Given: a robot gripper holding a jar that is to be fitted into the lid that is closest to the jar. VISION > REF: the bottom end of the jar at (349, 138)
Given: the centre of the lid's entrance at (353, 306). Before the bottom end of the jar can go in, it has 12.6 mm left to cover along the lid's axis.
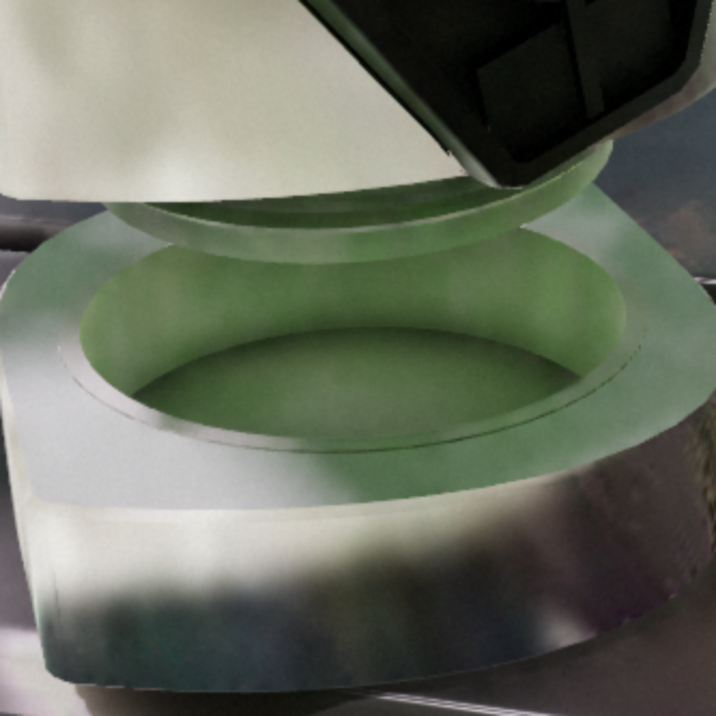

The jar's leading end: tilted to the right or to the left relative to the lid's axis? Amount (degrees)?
Right, 1.6 deg

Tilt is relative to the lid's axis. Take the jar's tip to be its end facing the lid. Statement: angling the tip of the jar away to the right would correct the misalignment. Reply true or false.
false

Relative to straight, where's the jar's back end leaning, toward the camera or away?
It's leaning toward the camera.

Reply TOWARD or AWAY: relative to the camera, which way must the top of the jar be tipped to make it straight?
AWAY
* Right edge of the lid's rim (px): (624, 294)
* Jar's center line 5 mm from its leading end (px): (345, 70)
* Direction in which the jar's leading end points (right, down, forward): [0.05, 0.91, 0.42]
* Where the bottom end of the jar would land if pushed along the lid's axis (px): (356, 307)
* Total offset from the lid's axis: 0 mm
